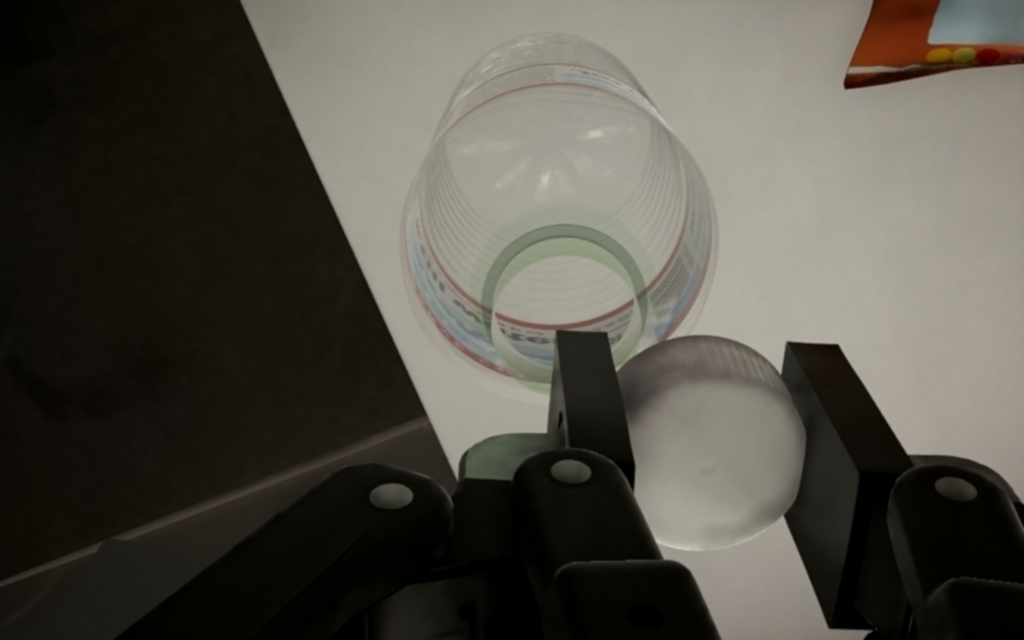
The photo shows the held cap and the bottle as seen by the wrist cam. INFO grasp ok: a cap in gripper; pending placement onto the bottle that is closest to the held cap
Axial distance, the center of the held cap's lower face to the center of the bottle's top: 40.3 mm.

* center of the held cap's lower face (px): [693, 425]
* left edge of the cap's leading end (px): [595, 445]
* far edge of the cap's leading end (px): [708, 509]
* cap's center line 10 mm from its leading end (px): [705, 462]
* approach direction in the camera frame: [0.02, -0.32, 0.95]
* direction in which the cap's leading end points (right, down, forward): [-0.01, -0.39, 0.92]
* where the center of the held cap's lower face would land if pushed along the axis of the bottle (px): [663, 329]
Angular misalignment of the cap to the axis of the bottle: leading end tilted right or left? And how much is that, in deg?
left, 1 degree
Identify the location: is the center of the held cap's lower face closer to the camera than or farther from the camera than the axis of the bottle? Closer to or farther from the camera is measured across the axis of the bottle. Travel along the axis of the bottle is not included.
farther
